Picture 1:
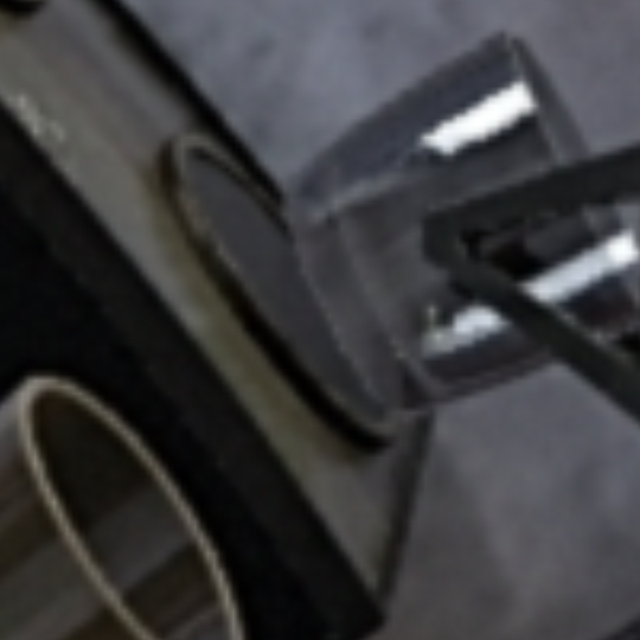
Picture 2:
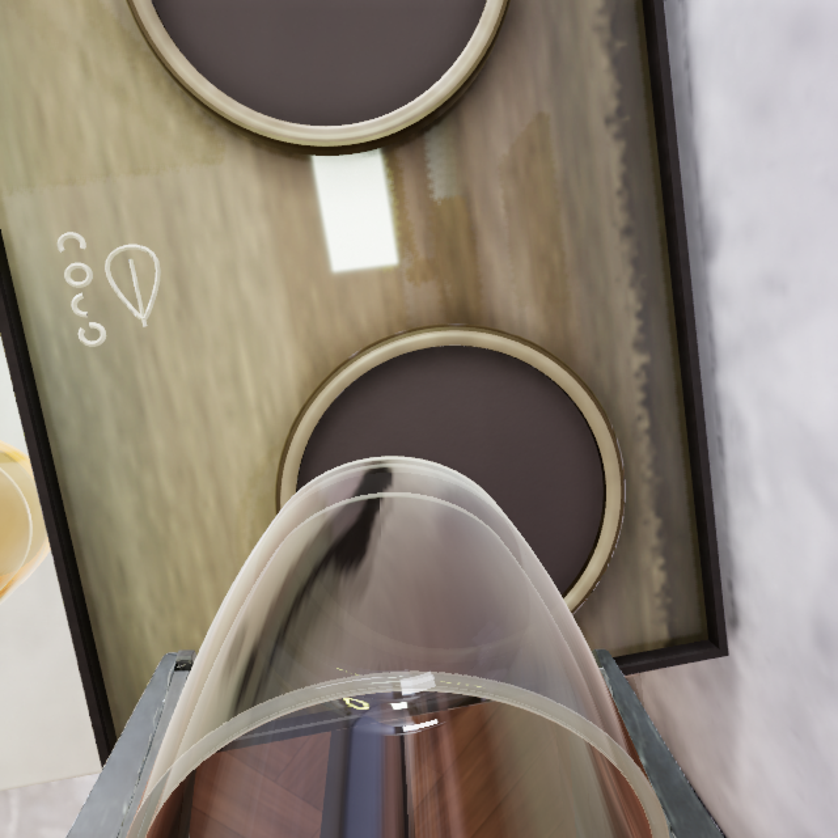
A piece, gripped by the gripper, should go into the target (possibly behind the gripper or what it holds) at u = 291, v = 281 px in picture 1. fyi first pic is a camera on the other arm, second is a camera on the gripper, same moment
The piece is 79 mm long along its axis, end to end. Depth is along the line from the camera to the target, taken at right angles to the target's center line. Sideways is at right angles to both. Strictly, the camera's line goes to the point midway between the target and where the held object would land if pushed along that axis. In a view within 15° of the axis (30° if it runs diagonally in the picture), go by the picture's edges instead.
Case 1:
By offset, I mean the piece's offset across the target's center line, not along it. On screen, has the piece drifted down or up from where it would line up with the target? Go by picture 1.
Down
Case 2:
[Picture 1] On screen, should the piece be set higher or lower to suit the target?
higher
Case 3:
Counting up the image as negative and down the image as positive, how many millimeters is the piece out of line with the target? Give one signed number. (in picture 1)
+12 mm
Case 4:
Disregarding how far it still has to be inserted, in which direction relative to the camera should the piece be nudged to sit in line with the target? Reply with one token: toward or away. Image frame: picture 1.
away
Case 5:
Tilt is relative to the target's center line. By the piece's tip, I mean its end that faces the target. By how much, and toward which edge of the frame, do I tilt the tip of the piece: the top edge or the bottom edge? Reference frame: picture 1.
10° toward the bottom edge
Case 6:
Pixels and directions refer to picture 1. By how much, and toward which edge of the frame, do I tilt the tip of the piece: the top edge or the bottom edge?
10° toward the bottom edge
